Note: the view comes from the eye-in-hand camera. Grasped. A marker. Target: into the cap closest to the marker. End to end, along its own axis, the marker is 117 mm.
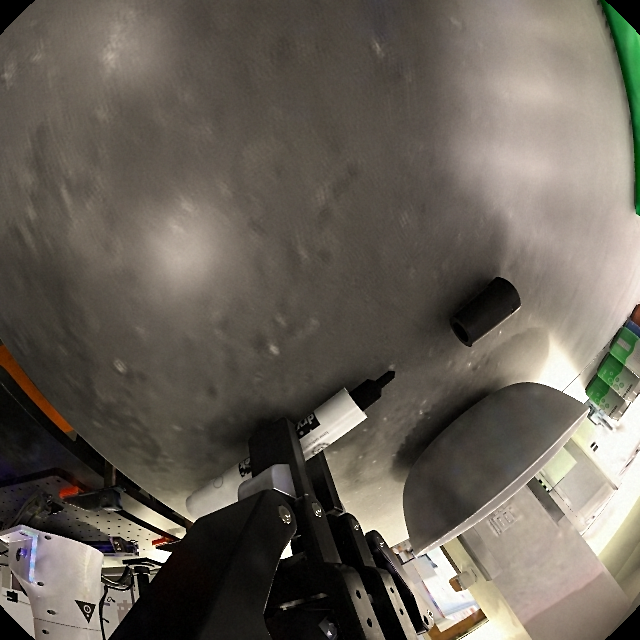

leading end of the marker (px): [395, 371]
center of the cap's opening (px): [460, 332]
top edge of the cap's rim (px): [453, 322]
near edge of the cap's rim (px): [464, 329]
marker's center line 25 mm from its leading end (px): [348, 408]
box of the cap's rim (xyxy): [453, 321, 468, 341]
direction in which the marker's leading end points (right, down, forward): [0.79, -0.61, 0.03]
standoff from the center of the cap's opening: 34.2 mm
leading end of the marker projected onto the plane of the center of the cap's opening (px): [457, 325]
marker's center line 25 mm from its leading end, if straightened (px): [345, 404]
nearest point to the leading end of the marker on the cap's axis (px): [398, 377]
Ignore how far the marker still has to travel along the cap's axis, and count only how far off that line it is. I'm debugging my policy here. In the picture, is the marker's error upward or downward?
Upward
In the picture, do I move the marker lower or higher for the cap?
Move it lower in the picture.
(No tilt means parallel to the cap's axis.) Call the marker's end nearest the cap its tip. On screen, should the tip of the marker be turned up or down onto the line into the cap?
down
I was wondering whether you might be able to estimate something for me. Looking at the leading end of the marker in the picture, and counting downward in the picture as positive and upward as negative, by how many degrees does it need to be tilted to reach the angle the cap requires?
+4.7°
